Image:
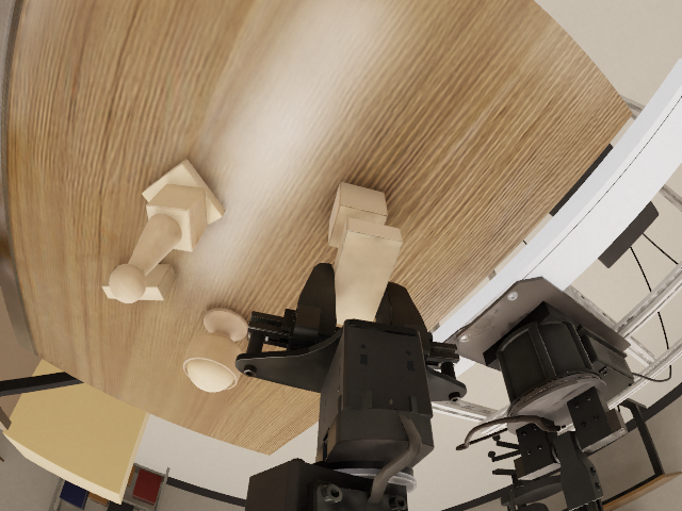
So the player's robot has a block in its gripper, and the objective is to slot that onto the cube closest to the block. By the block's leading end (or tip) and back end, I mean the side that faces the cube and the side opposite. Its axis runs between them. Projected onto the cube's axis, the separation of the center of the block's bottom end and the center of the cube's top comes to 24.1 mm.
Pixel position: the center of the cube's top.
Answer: [357, 231]
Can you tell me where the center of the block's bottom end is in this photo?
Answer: [358, 270]
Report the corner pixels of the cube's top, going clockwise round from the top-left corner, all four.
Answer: [339, 203], [389, 215], [373, 256], [327, 246]
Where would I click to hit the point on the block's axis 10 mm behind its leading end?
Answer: [359, 280]
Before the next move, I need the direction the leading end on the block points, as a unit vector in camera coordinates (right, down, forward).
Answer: [0.01, -0.54, 0.84]
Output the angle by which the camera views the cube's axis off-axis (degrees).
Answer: 33.2 degrees
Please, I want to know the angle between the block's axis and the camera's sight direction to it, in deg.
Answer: 34.8 degrees
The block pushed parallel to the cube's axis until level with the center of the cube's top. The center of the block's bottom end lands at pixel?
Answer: [358, 244]
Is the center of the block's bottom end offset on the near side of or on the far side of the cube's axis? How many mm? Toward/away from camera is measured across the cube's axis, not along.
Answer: far side, 10 mm
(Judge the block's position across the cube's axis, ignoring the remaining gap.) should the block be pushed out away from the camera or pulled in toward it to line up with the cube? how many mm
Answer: pulled in toward the camera, 10 mm
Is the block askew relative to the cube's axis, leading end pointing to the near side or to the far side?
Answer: far side
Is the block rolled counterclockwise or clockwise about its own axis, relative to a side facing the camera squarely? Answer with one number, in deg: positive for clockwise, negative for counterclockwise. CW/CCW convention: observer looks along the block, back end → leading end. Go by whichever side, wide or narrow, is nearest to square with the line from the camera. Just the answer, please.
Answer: +17.8
